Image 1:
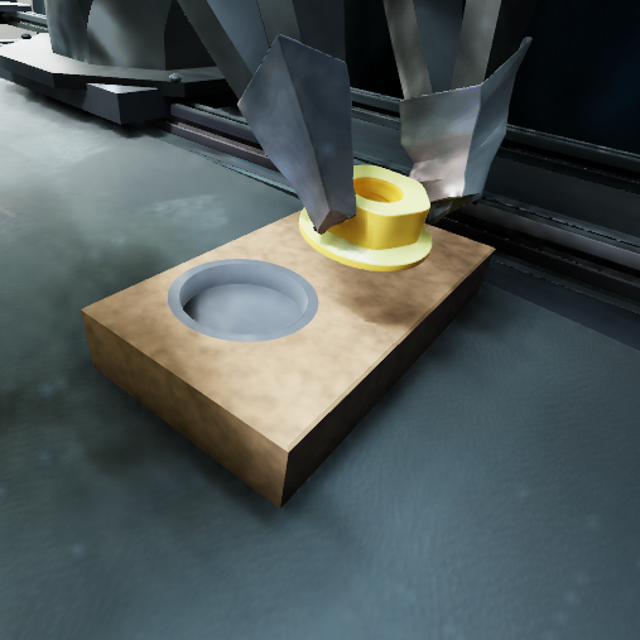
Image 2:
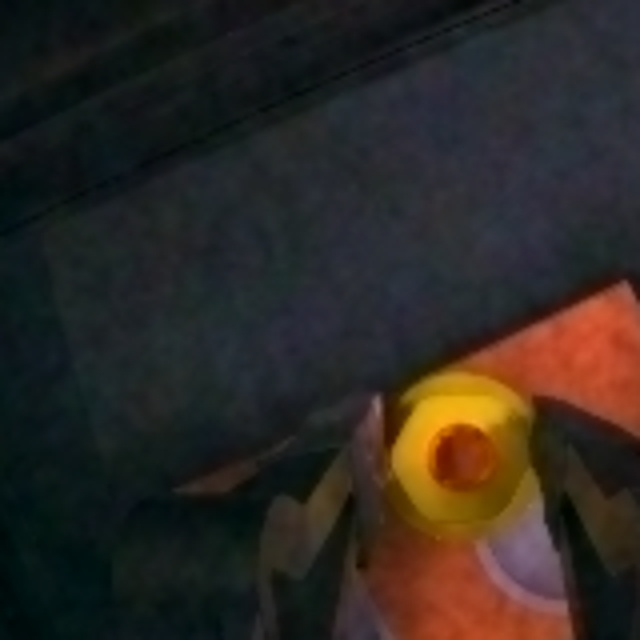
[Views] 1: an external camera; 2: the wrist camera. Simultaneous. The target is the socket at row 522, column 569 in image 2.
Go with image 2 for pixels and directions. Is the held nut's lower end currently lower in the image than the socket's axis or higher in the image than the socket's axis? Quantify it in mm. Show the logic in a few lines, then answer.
Leading end at (460, 457), socket at (569, 522)
Gap along the axis ≈ 24.9 mm
Pushed straight in, it lands at (460, 445)
Its miss has a component of 77.7 px up in the image
Scale that way ≈ 4.24 px/mm
Offset = 77.7 / 4.24 = 18.3 mm
Answer: 18.3 mm higher
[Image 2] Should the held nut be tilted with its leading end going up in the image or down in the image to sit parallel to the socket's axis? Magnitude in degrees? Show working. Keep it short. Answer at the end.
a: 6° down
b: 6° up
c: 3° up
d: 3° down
Leading end at (460, 457)
10 mm back along its center line: (460, 457)
If it were straight, that would be at (460, 462)
The difference has a component of 4.9 px up in the image
At about 5.04 px/mm, that's 4.9 / 5.04 = 1.0 mm
Its rear end leans asin(1.0 / 10) = 6° that way, so its leading end points down in the image
Answer: b
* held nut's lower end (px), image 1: (364, 234)
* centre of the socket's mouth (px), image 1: (244, 295)
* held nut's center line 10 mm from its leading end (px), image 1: (374, 199)
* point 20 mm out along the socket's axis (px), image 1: (246, 233)
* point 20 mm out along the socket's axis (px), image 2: (580, 538)
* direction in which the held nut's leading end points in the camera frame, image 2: [-0.06, 0.25, 0.97]
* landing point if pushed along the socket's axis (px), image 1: (347, 312)
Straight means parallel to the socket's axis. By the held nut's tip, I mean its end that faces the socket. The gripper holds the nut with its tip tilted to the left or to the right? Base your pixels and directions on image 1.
The tip is tilted to the left.
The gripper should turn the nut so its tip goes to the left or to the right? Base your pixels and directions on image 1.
So the tip goes to the right.
